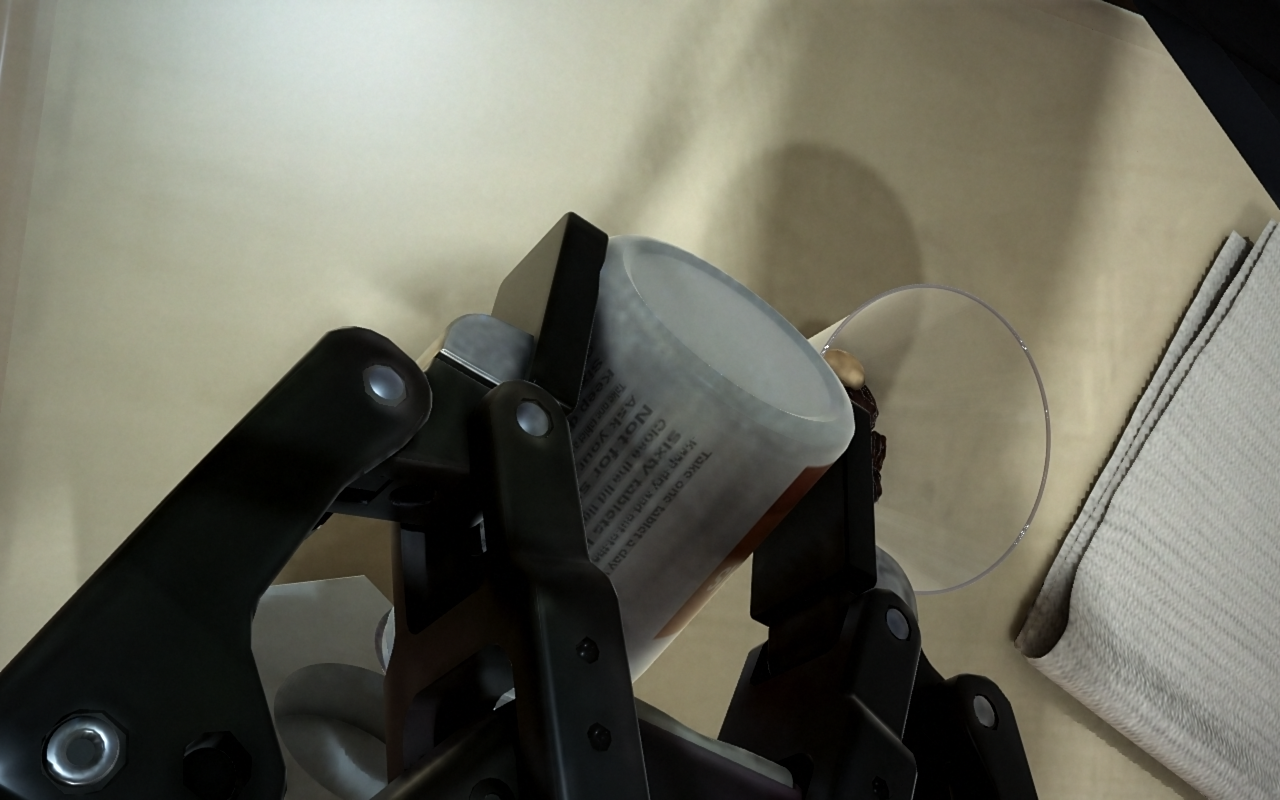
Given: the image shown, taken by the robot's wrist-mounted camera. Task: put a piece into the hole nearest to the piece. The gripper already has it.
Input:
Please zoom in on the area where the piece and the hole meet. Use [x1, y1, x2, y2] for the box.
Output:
[190, 100, 890, 800]
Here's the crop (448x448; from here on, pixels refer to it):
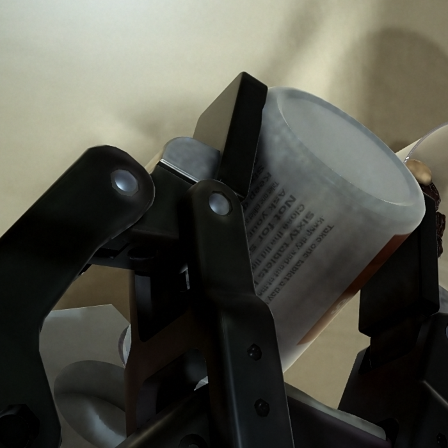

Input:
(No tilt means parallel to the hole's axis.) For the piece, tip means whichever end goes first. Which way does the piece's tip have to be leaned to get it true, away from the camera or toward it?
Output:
Toward

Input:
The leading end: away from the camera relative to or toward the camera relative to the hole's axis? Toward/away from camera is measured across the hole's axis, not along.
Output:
Away

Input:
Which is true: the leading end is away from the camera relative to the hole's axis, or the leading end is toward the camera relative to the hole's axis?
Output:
Away

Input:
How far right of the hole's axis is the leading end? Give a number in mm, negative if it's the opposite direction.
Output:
+7.9

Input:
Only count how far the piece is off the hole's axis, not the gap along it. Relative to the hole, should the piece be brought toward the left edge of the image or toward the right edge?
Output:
It should be brought toward the left edge.

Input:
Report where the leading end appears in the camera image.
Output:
[176, 364]

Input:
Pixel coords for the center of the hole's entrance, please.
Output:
[117, 406]

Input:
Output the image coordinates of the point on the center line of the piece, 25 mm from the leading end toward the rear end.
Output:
[219, 310]

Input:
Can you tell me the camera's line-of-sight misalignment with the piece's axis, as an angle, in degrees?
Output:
49

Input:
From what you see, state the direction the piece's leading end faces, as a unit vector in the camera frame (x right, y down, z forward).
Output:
[-0.56, 0.72, 0.41]

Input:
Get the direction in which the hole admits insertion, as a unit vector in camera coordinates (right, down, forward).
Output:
[-0.54, 0.82, 0.20]

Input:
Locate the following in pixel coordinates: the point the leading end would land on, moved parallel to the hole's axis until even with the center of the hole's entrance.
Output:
[142, 417]
